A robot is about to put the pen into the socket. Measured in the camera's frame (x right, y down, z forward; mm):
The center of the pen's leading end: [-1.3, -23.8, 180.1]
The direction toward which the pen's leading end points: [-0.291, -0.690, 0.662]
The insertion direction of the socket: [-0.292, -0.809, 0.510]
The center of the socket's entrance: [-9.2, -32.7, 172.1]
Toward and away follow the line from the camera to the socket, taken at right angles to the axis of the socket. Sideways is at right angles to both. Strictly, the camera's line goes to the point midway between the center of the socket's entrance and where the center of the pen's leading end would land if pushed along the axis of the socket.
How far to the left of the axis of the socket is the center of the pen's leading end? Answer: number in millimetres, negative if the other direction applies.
-4.0
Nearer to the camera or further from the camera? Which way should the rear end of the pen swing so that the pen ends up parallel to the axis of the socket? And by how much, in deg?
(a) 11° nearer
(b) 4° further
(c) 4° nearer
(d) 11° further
d
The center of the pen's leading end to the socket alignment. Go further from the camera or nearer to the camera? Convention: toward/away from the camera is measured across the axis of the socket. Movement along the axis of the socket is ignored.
Nearer
